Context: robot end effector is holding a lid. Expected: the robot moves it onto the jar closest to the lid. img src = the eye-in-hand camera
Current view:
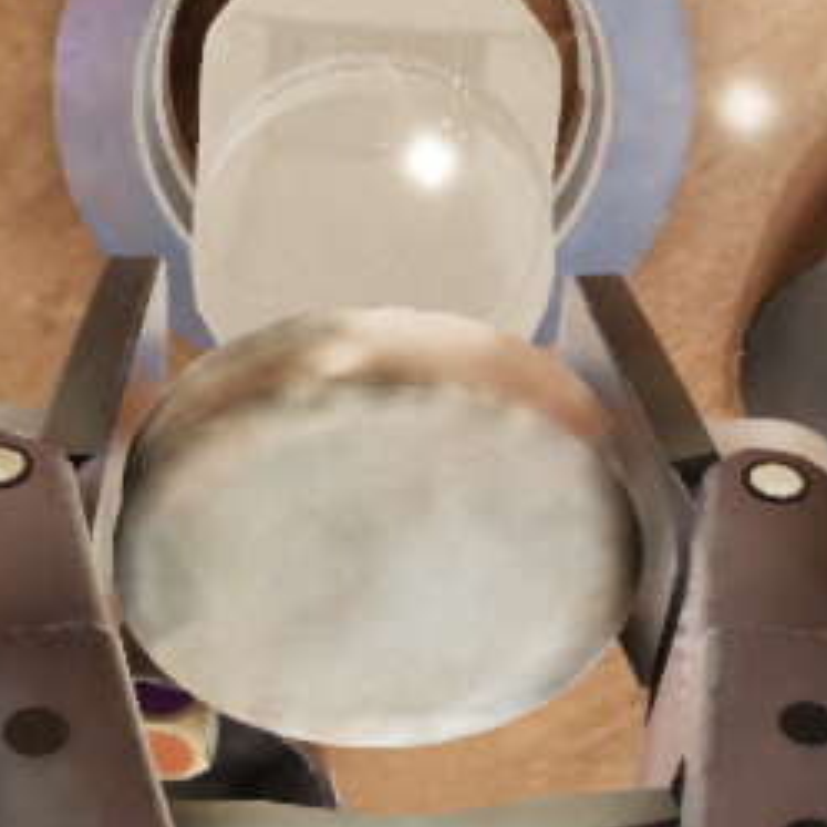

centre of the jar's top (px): (372, 269)
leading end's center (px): (375, 515)
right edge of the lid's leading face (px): (626, 507)
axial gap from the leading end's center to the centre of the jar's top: 18.9 mm
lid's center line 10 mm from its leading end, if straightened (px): (375, 581)
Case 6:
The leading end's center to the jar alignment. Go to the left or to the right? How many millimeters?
left, 0.6 mm
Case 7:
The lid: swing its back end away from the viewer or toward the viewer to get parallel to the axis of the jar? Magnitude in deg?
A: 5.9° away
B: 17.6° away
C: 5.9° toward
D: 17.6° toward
C
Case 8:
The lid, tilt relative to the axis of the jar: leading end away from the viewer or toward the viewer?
toward
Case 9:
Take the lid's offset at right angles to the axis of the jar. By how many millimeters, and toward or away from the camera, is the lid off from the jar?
16.6 mm away from the camera.
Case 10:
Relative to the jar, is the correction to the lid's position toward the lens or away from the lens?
Toward the lens
